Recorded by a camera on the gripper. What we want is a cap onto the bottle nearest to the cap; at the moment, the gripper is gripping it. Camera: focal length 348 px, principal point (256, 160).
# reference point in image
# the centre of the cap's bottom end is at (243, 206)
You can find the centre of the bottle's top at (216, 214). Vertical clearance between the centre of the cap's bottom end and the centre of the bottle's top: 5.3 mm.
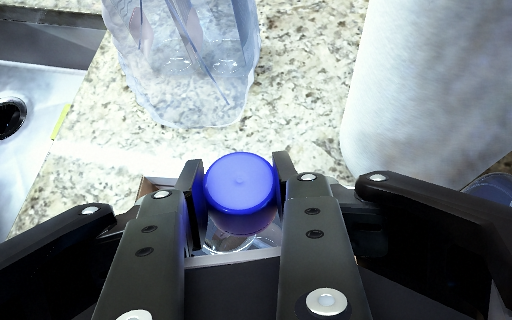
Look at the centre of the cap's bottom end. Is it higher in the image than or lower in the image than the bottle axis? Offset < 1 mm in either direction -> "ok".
higher
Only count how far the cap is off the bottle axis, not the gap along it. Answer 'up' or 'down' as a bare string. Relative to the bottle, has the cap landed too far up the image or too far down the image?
up
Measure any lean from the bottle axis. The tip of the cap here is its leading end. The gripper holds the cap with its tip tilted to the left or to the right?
The tip is tilted to the left.
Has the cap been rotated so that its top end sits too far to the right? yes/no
yes
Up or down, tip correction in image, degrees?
Up 11.2°
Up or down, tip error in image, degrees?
Down 11.2°
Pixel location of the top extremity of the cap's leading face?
(244, 177)
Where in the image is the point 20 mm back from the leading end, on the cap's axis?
(240, 182)
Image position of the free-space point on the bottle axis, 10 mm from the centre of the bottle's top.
(211, 208)
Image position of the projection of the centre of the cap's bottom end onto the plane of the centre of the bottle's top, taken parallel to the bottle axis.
(245, 209)
